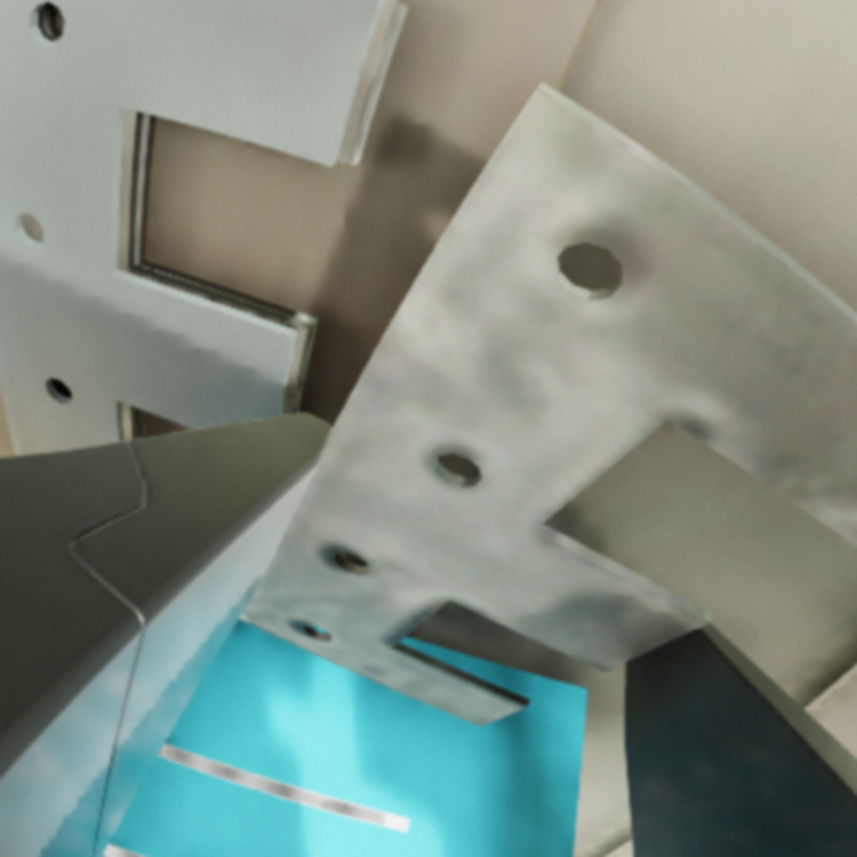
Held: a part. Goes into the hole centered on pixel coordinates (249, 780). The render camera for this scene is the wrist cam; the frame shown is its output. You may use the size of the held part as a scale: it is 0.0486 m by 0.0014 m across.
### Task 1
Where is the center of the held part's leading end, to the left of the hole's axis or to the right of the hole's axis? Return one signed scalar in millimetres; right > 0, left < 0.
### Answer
14.5
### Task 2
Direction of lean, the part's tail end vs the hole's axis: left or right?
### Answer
Right
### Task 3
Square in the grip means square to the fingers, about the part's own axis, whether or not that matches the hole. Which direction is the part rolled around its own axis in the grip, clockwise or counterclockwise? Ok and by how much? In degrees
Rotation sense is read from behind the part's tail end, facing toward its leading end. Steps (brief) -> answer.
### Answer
Across its leading end, its midline runs from [240, 615] to [482, 723]
Square in the fingers, that would run from [239, 617] to [482, 721]
So it's rolled about 1° clockwise
Answer: Clockwise, 1°
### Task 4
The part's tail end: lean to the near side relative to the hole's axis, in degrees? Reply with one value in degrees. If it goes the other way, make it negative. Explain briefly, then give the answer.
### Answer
Leading end at [364, 673]
50 mm back along its center line: [491, 570]
If it were straight, that would be at [436, 505]
The difference has a component of 39.5 px to the near side
At about 6.5 px/mm, that's 39.5 / 6.5 = 6.1 mm
Its tail end leans asin(6.1 / 50) = 7° that way, so its leading end points to the far side
Answer: 7
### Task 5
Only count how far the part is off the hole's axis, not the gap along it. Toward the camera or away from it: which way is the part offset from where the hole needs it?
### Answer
Away
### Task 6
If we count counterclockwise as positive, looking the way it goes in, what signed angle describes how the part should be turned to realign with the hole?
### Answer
3°
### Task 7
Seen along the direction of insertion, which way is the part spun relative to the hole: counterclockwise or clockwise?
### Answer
It's spun clockwise.
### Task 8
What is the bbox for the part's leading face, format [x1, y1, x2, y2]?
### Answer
[238, 611, 483, 726]
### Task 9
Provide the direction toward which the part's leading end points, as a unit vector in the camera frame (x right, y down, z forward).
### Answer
[-0.49, 0.43, 0.76]
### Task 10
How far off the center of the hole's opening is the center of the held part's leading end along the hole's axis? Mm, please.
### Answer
9.1 mm
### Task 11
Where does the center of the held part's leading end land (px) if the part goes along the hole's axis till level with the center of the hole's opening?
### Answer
[356, 692]
